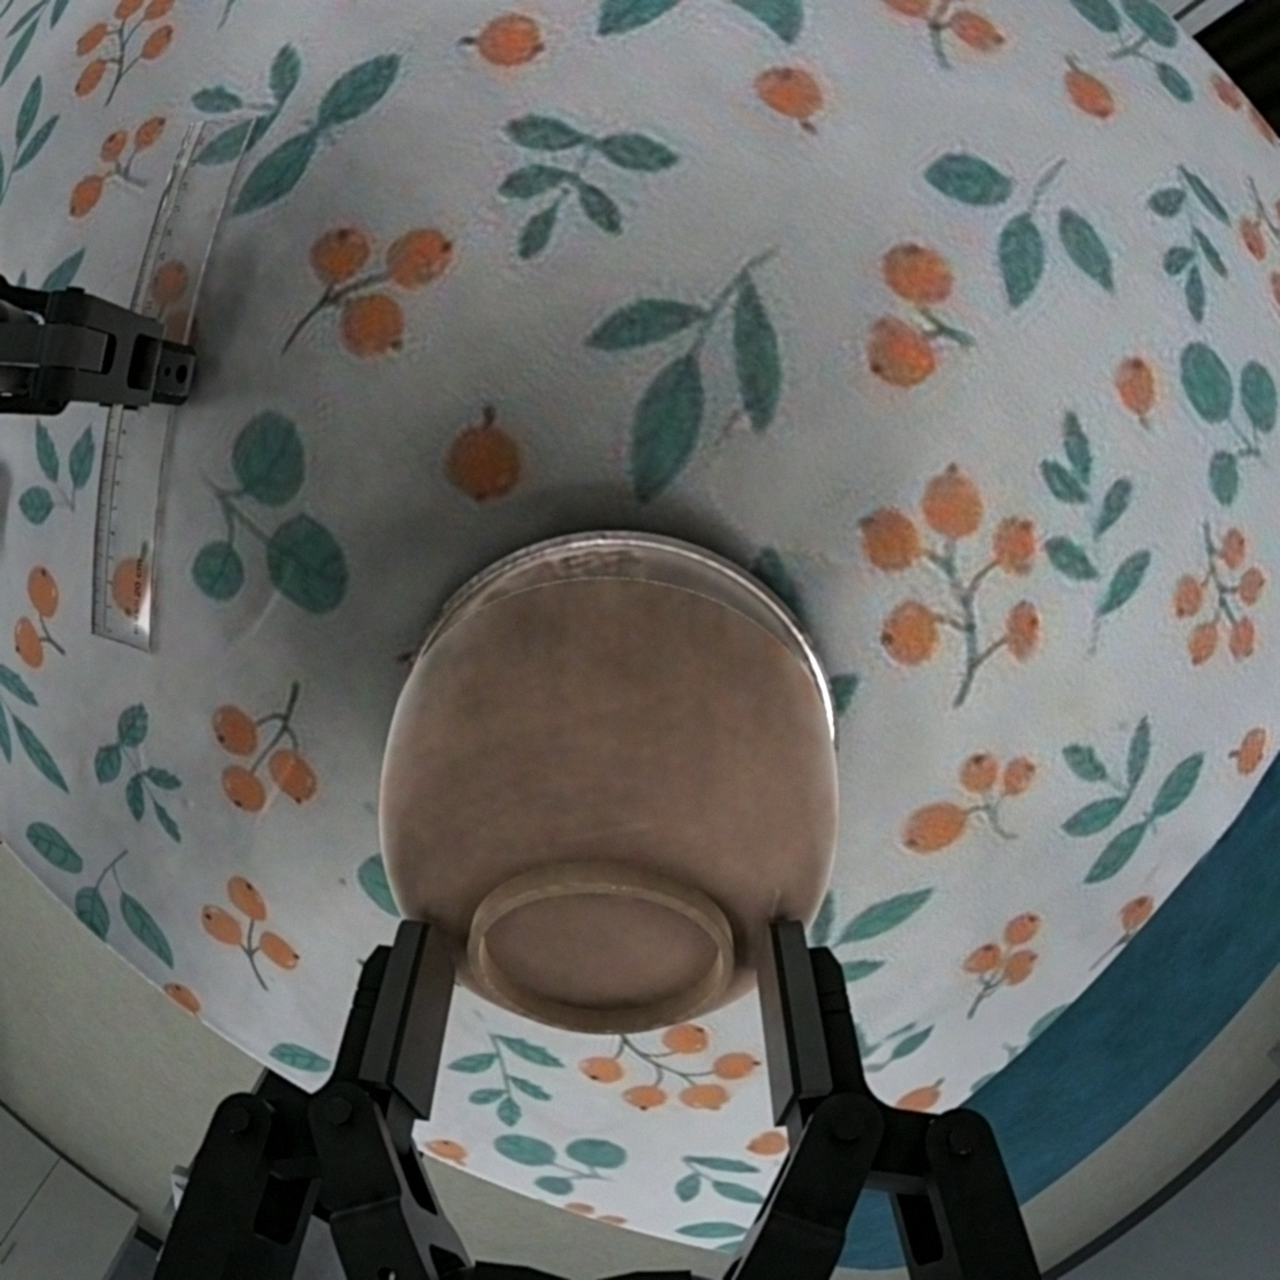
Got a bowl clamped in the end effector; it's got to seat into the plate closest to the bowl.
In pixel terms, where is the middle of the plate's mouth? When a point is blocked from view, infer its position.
[614, 764]
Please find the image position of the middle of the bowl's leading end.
[610, 788]
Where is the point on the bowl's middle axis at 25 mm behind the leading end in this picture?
[606, 854]
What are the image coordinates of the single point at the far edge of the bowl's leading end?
[596, 928]
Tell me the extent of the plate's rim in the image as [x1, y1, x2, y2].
[406, 547, 826, 933]
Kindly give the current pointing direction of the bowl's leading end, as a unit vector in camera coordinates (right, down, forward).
[0.00, -0.44, 0.90]
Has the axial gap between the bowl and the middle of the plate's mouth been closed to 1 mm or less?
No
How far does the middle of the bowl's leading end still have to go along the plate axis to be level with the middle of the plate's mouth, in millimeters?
29.1 mm
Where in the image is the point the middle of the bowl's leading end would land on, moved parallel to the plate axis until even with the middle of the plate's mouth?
[614, 746]
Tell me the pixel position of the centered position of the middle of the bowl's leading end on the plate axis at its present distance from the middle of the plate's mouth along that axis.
[610, 808]
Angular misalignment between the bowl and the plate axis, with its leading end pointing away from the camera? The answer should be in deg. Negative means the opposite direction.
-12.8
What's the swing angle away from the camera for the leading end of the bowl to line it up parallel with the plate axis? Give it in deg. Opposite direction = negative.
12.8
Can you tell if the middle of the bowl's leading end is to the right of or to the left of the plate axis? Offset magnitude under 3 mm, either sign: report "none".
none
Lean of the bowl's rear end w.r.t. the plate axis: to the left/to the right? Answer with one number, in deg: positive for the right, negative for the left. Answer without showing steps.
1.4
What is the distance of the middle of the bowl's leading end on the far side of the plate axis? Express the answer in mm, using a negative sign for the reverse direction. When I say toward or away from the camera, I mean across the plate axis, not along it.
-6.0
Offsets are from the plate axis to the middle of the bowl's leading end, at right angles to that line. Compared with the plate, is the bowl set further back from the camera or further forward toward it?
Further forward
